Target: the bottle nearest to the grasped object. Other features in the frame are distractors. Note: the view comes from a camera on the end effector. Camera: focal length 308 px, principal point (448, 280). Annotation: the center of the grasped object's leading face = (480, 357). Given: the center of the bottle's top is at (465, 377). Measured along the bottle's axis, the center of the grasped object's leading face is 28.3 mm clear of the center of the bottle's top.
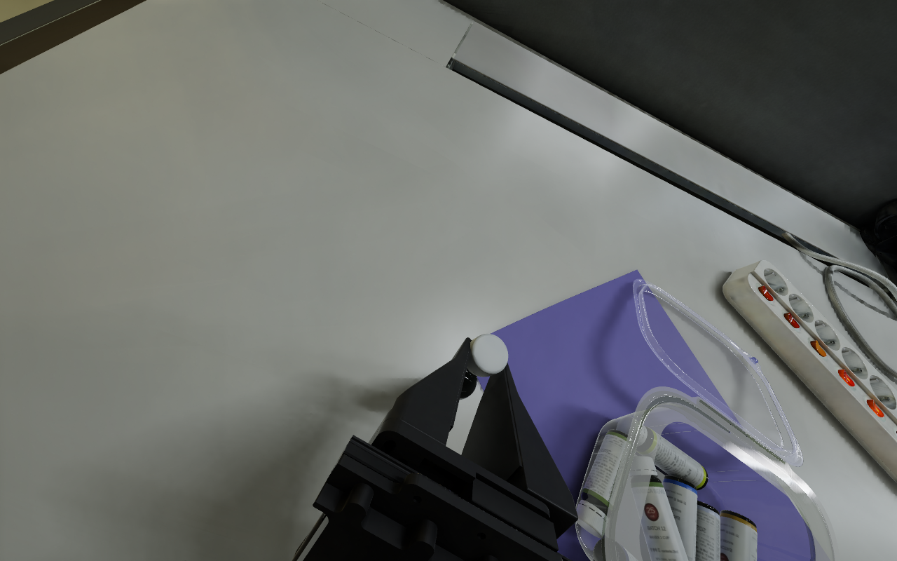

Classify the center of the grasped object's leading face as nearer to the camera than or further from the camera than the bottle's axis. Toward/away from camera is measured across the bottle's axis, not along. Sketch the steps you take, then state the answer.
Leading end at (480, 357), bottle at (465, 377)
Gap along the axis ≈ 28.3 mm
Pushed straight on, it lands at (463, 366)
Its miss has a component of 3.3 px further from the camera
Scale that way ≈ 1.46 px/mm
Offset = 3.3 / 1.46 = 2.3 mm
Answer: Further
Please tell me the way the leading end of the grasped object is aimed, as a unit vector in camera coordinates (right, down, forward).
[-0.29, 0.41, 0.87]
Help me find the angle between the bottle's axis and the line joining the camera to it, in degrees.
22
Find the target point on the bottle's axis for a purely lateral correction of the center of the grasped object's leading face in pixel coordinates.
(482, 370)
